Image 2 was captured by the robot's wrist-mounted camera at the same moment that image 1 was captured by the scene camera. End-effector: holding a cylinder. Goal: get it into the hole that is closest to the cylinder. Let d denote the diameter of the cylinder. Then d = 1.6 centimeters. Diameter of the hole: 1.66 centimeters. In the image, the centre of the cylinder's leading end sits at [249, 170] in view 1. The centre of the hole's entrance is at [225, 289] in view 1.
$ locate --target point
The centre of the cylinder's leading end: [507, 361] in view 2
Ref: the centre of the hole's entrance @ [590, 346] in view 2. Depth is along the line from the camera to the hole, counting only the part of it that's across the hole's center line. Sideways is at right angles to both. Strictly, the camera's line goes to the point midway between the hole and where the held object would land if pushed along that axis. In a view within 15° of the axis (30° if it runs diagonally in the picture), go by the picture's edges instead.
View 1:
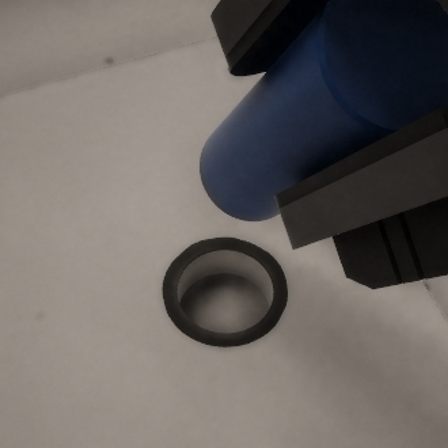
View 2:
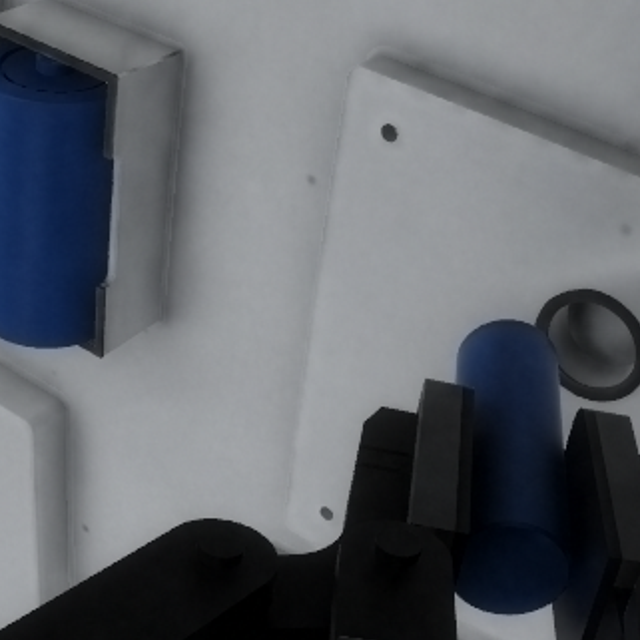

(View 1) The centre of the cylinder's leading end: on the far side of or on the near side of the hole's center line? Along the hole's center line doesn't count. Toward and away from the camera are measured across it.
far side

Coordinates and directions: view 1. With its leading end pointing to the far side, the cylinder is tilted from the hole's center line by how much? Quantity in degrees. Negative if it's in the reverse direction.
22

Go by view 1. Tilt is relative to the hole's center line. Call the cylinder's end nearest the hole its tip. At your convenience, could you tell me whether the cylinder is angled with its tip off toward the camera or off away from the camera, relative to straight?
Away

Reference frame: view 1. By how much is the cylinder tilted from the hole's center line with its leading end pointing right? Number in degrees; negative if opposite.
-15

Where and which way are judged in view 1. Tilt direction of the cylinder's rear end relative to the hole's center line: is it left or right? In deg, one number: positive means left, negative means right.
-15

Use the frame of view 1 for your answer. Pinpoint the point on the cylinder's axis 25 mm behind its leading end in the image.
[305, 126]

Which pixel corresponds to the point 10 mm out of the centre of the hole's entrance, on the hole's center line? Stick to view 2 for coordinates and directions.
[567, 371]

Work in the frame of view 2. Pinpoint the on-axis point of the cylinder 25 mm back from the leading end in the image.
[507, 454]

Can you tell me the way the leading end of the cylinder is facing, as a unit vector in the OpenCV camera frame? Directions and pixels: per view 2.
[-0.03, -0.45, 0.89]

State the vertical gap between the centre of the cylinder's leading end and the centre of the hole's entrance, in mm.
23

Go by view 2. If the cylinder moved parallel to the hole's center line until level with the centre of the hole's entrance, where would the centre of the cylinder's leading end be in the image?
[566, 301]

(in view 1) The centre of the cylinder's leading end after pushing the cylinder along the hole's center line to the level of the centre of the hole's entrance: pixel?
[242, 248]

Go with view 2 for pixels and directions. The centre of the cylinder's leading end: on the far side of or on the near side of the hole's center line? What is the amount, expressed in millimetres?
3 mm to the near side

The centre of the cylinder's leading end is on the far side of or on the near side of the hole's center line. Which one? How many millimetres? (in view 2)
3 mm to the near side
